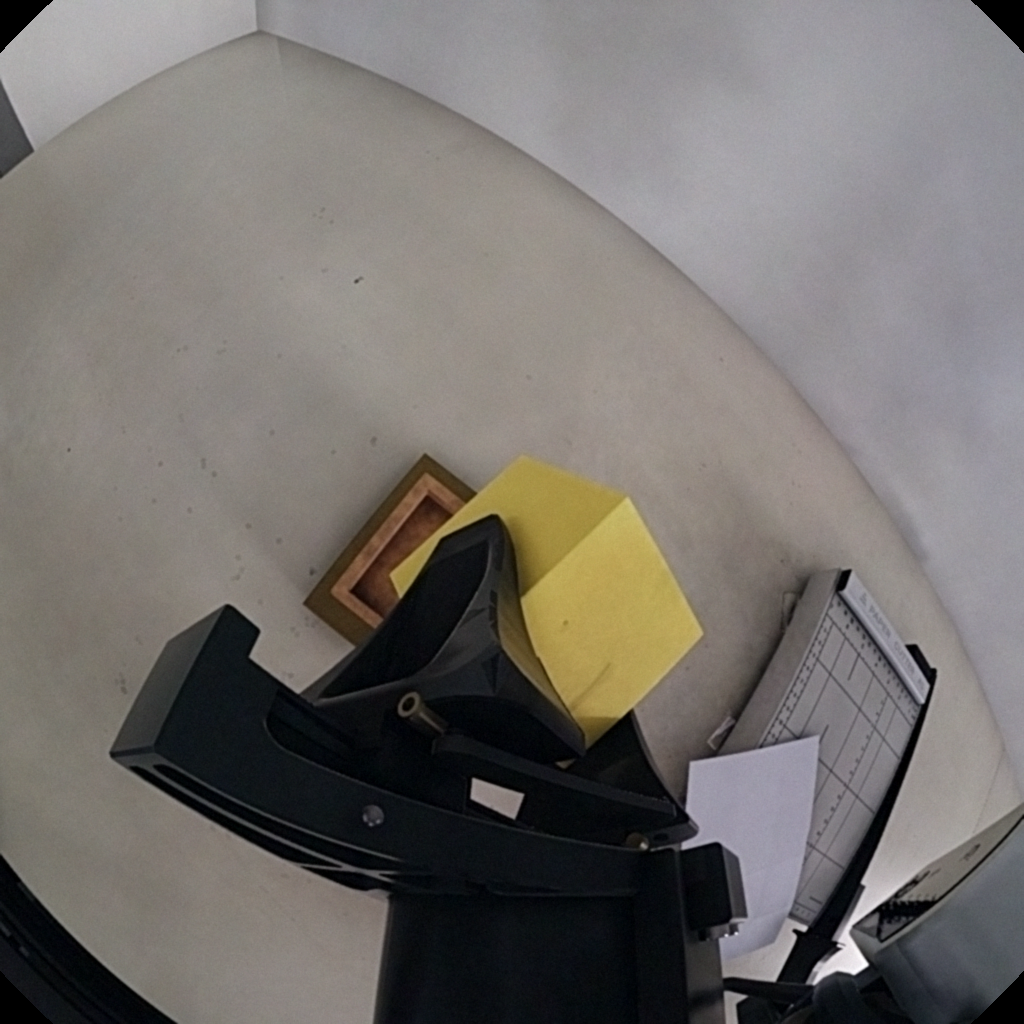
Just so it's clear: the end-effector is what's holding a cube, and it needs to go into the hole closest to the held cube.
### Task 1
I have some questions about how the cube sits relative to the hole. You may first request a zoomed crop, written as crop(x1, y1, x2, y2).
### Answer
crop(260, 300, 680, 720)
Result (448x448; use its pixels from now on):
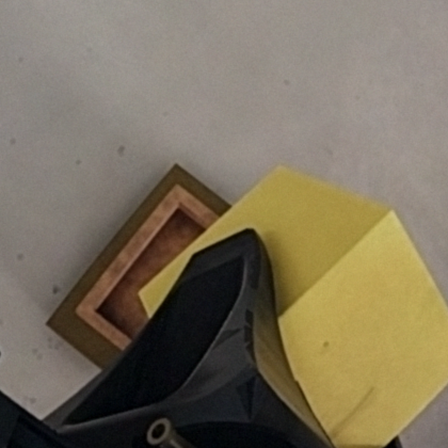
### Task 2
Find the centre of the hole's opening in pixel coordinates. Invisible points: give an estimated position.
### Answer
(192, 297)
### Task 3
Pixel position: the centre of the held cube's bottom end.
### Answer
(262, 289)
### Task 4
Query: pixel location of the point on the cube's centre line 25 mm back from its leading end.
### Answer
(296, 321)
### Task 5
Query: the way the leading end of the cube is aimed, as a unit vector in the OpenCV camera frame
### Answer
[-0.40, -0.27, 0.88]
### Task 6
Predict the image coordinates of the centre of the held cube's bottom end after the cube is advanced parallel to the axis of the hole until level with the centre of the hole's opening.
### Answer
(236, 301)
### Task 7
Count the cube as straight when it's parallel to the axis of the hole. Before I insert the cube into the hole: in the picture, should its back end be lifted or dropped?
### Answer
Lifted
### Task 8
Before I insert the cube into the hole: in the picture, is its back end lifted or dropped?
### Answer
Dropped
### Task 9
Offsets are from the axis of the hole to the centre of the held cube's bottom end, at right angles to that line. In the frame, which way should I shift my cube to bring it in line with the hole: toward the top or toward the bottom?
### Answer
top
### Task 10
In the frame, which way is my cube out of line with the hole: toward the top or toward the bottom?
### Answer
bottom
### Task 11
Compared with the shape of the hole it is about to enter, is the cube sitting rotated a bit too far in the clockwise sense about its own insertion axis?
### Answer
Yes
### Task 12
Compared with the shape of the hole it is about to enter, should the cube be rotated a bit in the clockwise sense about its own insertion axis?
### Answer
No
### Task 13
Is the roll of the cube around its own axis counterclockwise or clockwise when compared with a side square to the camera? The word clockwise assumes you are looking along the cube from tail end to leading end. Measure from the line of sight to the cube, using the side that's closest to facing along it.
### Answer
Clockwise
